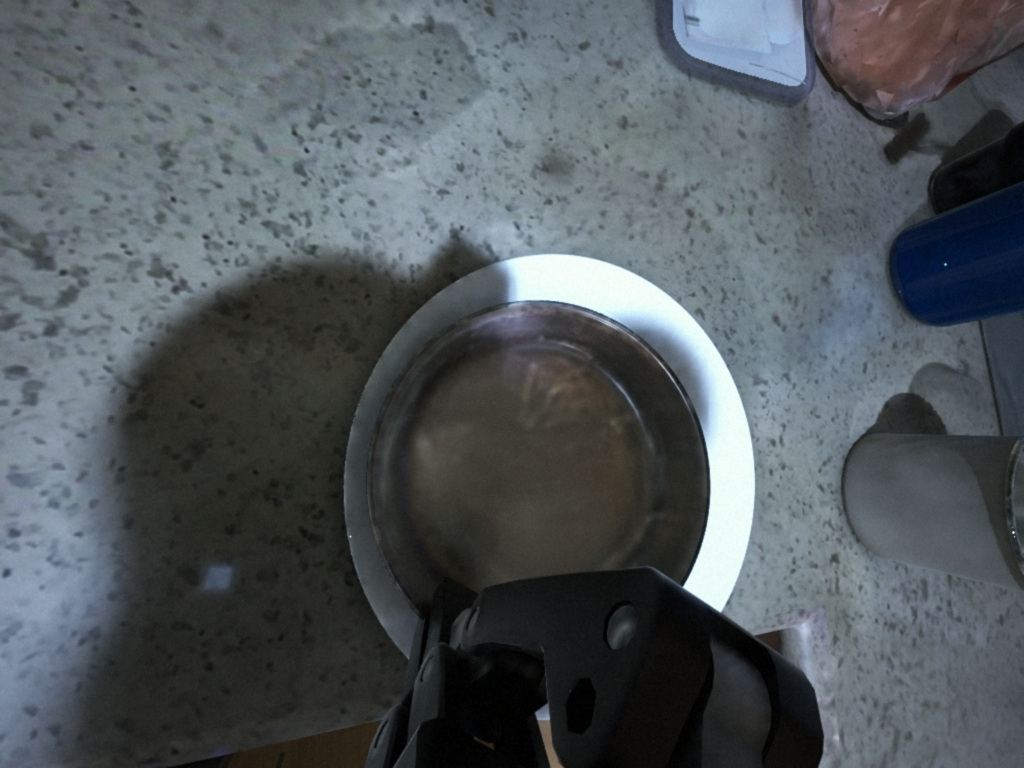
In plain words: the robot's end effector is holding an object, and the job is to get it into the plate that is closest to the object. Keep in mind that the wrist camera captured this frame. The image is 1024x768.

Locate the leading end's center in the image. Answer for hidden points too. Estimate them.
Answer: [536, 465]
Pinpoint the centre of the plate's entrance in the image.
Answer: [587, 469]
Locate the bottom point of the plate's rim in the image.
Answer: [547, 709]
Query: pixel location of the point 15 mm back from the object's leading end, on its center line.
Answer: [546, 466]
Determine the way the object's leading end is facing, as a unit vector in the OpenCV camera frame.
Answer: [-0.21, 0.19, 0.96]
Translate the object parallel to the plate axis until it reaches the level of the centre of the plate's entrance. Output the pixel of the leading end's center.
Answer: [527, 463]
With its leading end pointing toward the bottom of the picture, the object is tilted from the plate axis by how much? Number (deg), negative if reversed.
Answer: 3
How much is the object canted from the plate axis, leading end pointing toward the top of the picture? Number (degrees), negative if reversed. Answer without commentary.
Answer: -3
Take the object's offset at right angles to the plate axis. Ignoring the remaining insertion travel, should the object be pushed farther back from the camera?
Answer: Yes.
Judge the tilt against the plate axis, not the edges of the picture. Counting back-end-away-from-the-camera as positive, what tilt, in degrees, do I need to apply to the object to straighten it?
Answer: 7 degrees
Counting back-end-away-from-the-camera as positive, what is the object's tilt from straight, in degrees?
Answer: -7 degrees
